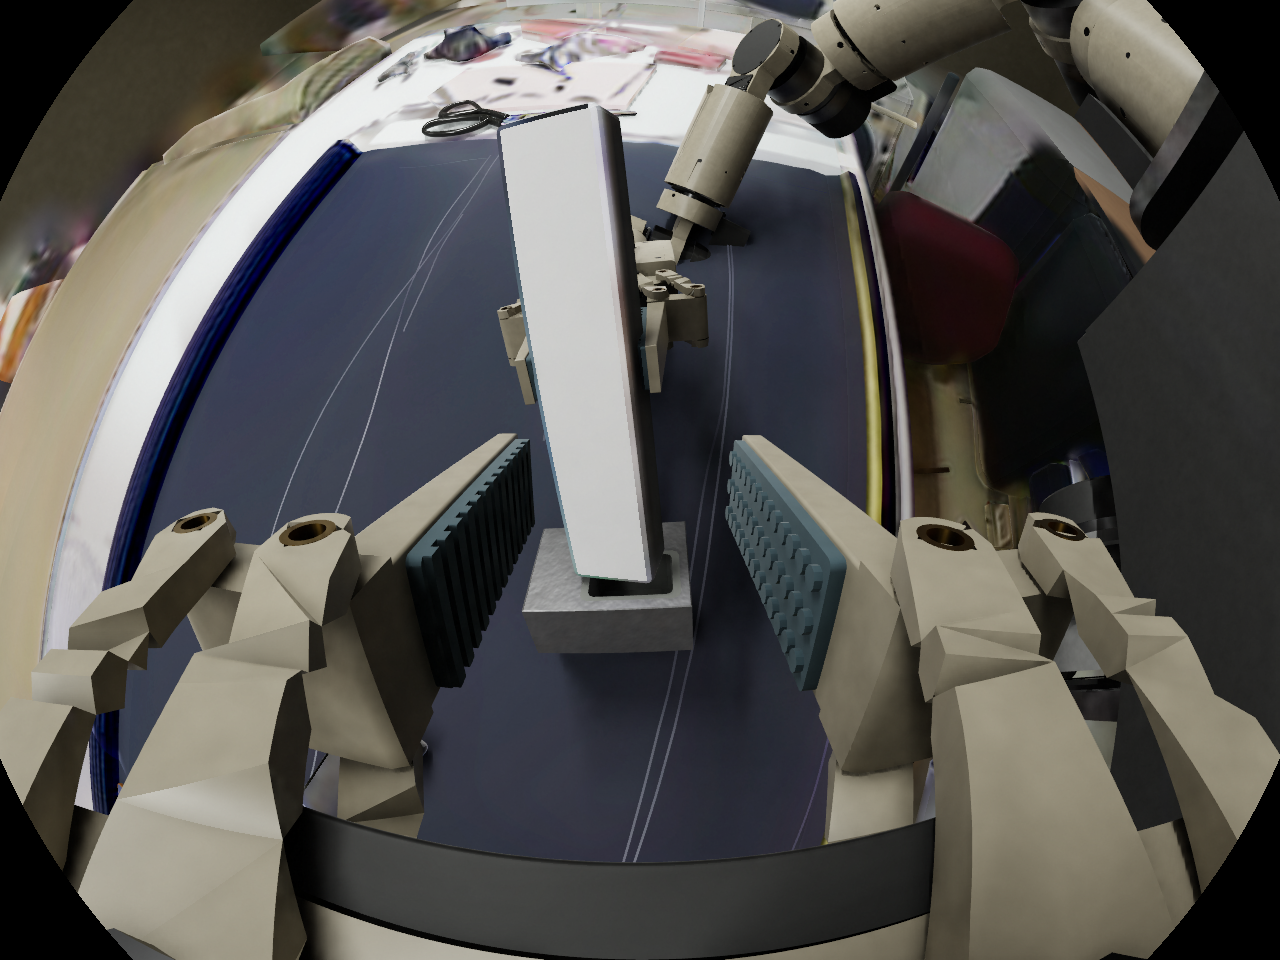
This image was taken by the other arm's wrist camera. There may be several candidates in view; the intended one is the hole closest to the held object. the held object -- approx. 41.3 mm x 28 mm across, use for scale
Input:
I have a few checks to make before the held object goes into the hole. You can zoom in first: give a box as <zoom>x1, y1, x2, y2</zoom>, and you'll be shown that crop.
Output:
<zoom>390, 180, 870, 660</zoom>
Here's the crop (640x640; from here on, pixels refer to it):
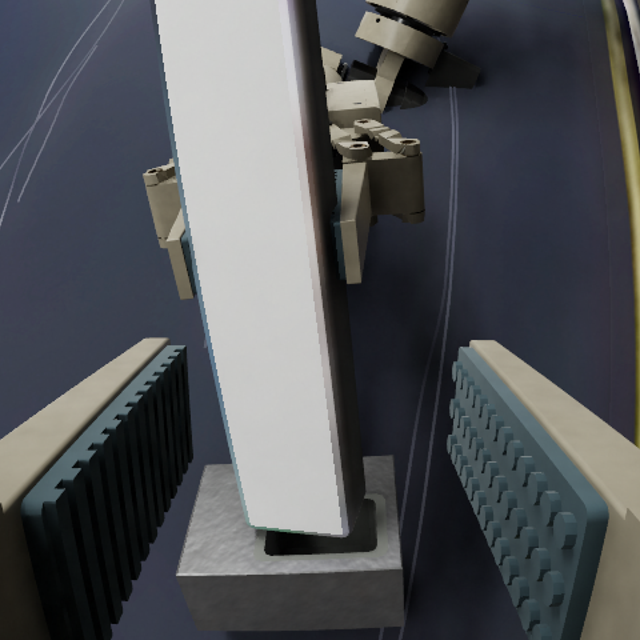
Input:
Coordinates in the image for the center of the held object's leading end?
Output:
(307, 512)
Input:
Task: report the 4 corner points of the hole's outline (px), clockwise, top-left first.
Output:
(270, 503), (375, 498), (377, 551), (263, 556)
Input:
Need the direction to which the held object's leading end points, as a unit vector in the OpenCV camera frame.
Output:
[0.10, 0.87, 0.48]
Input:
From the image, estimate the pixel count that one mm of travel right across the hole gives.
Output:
2.6
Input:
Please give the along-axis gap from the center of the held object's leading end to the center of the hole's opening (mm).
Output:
4 mm
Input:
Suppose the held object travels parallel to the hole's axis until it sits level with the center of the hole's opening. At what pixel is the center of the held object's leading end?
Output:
(308, 520)
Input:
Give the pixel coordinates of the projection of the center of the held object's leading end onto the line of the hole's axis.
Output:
(320, 518)
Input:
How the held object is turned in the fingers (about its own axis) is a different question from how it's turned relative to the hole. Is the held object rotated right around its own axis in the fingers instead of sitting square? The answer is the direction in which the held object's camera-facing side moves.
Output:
No
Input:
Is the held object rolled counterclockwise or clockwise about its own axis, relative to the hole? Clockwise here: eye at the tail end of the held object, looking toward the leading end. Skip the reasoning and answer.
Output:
Clockwise
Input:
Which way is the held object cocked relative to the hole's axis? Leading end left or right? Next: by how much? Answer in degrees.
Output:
0°
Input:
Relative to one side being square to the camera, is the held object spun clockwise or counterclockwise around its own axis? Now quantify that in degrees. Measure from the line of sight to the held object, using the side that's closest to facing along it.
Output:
Clockwise, 22°
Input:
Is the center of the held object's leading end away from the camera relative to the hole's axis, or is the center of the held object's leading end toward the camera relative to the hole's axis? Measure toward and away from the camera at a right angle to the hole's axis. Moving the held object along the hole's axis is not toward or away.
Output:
Away
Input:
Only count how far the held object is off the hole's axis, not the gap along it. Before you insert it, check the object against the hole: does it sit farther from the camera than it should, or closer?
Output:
Farther
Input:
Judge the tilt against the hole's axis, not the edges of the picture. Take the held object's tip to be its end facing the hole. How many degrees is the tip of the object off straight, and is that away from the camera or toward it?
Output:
5°, toward the camera
